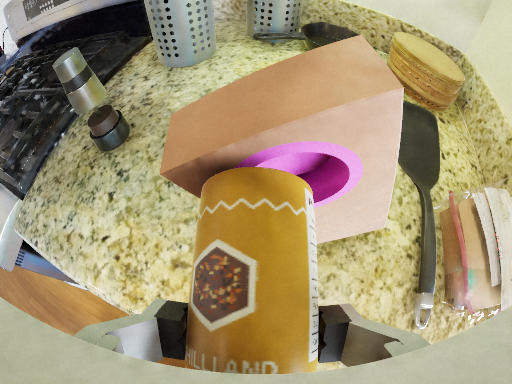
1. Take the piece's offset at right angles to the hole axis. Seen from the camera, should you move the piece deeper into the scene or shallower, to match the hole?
Deeper
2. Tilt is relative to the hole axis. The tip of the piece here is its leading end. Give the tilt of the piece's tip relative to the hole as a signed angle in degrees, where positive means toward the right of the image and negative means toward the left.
+5°
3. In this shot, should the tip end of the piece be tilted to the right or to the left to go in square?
It should be tilted to the left.
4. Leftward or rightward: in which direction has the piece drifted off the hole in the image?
Leftward
